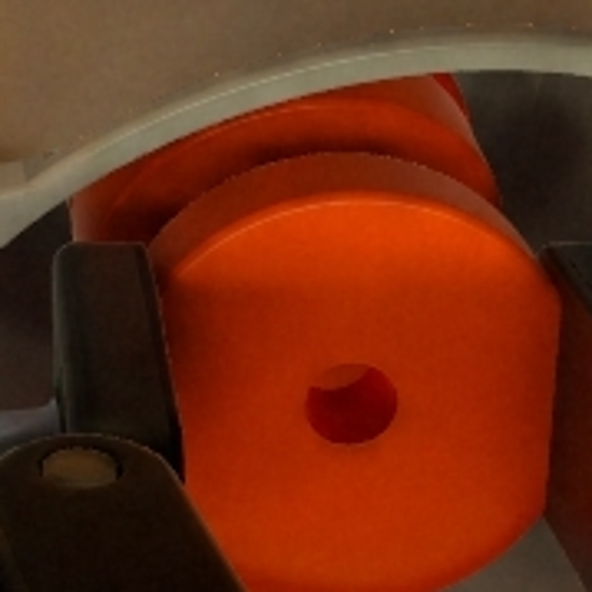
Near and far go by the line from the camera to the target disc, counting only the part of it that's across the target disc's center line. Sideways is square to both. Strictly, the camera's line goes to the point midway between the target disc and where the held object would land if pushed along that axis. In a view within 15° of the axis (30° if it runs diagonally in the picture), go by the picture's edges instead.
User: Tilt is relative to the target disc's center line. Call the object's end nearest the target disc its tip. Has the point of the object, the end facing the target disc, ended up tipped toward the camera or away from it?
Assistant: Away from it

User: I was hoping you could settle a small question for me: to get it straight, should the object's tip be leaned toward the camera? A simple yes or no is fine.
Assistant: Yes

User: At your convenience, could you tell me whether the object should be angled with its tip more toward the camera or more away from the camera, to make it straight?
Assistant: Toward
